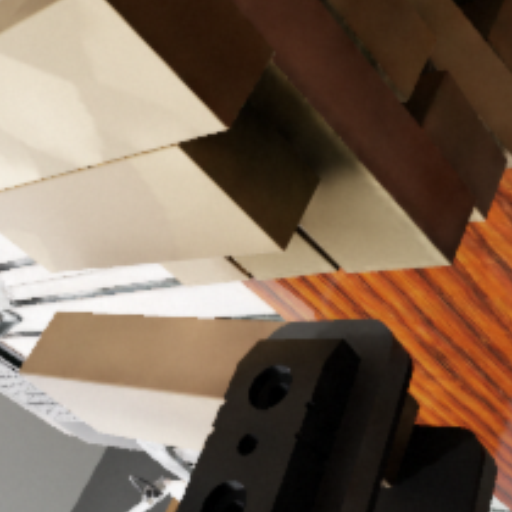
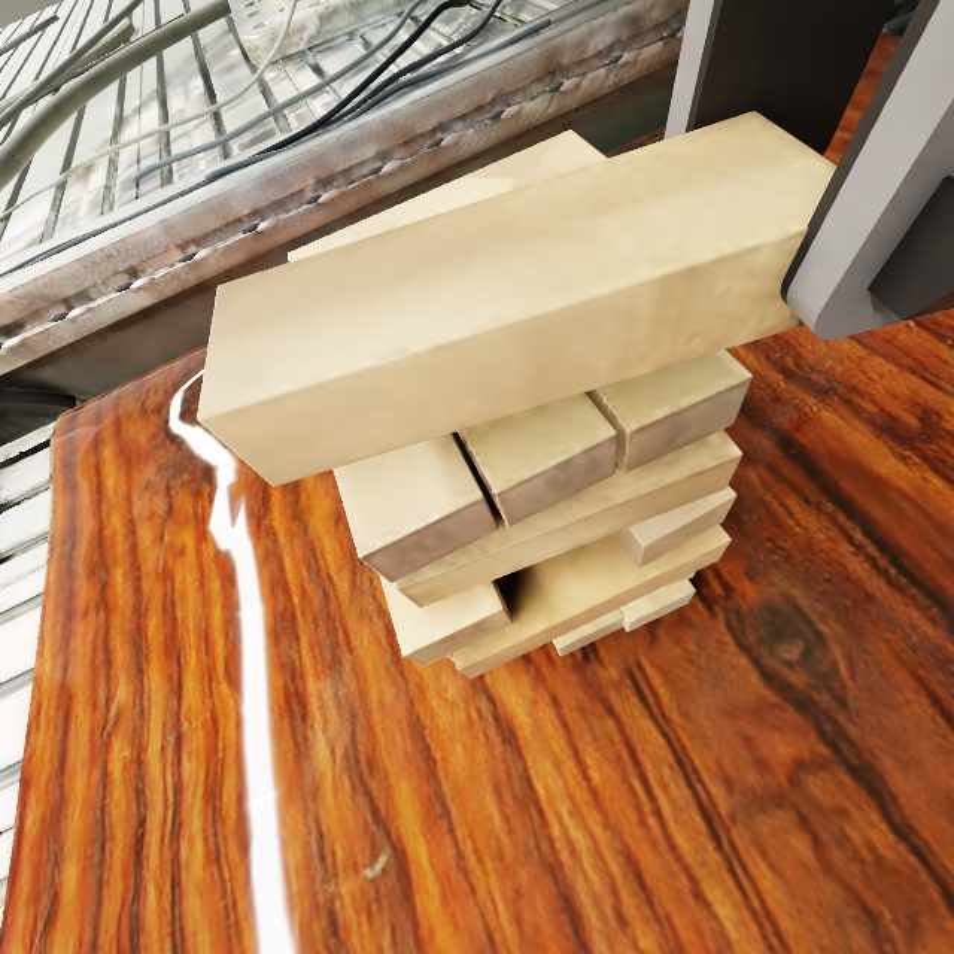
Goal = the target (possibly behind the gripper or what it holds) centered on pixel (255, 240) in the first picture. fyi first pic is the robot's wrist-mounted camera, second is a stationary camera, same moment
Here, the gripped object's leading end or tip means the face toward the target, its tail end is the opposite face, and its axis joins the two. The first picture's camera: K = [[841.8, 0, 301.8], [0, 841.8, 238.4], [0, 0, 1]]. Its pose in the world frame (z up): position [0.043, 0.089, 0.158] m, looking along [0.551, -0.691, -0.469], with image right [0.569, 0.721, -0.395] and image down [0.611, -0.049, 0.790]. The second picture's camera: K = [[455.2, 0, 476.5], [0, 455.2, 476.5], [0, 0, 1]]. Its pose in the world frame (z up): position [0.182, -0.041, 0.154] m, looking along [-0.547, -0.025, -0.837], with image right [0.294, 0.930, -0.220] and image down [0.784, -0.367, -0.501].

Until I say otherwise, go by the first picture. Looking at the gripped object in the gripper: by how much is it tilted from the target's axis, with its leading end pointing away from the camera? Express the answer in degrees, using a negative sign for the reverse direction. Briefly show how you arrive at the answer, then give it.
Leading end at x=220, y=352
10 mm back along its center line: x=196, y=400
If it were straight, that would be at x=195, y=400
The difference has a component of 0.4 px nearer to the camera
At about 1.49 px/mm, that's 0.4 / 1.49 = 0.3 mm
Its tail end leans asin(0.3 / 10) = 2° that way, so its leading end points further from the camera
=> 2

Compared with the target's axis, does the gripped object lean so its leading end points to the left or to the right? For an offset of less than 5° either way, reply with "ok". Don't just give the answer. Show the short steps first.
Leading end at x=220, y=352
10 mm back along its center line: x=196, y=400
If it were straight, that would be at x=195, y=400
The difference has a component of 1.1 px to the right
At about 5.57 px/mm, that's 1.1 / 5.57 = 0.2 mm
Its tail end leans asin(0.2 / 10) = 1° that way, so its leading end points to the left
=> ok

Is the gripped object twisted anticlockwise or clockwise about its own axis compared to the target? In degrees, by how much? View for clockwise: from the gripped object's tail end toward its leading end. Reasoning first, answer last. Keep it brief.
Across its leading end, its midline runs from x=180, y=315 to x=256, y=386
Matched to the target, that would run from x=176, y=315 to x=259, y=386
So it's rolled about 5° clockwise
=> Clockwise, 5°

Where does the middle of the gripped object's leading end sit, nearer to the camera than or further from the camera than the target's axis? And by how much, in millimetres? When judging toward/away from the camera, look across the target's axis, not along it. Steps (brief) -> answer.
The first picture: leading end at x=220, y=352, target at x=255, y=240
The second picture: leading end at x=517, y=344, target at x=524, y=417
Let g be the gap along the axis, d the offset away from the first picture's camera, and s the offset to the right in the first picture
s ≈ 4.0 mm
In the first picture it looks 21.3 mm out along the axis: 0.9 g + 0.44 d - 0.01 s = 21.3
In the second picture it looks 10.4 mm out along the axis: 0.62 g - 0.57 d - 0.53 s = 10.4
Solving: g = 22.5 mm, d = 2.5 mm
=> Further, 2.5 mm
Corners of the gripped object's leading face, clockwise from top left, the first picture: x=55, y=309, x=351, y=323, x=422, y=405, x=131, y=372
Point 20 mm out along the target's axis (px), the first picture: x=209, y=326
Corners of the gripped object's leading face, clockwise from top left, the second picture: x=277, y=363, x=724, y=222, x=825, y=320, x=273, y=488
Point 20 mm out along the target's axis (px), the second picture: x=507, y=338
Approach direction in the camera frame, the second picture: [0.22, 0.50, 0.84]
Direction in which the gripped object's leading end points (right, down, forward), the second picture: [0.19, 0.51, 0.84]
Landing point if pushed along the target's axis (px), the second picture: x=534, y=435
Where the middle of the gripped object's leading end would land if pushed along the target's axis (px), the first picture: x=270, y=255

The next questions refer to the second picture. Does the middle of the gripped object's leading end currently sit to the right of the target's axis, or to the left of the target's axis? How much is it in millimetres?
Right, 1.2 mm

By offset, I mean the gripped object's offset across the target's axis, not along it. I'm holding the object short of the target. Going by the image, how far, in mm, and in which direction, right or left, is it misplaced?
1.2 mm, right
